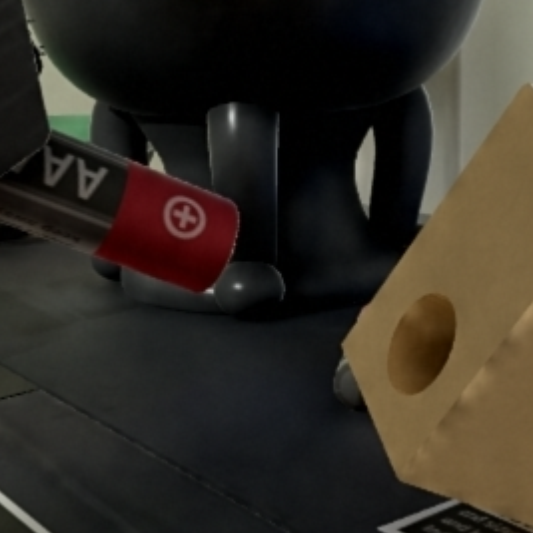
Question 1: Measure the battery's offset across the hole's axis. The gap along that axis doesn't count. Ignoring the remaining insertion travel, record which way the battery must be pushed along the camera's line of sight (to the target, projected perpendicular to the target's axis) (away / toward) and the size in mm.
Away, 3 mm
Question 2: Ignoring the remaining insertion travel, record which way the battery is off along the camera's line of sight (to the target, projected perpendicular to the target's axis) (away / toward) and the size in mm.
Toward, 3 mm
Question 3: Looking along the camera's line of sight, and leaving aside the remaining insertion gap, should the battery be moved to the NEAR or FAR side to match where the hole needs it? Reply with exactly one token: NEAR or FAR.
FAR
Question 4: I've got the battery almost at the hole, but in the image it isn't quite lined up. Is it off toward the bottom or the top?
top
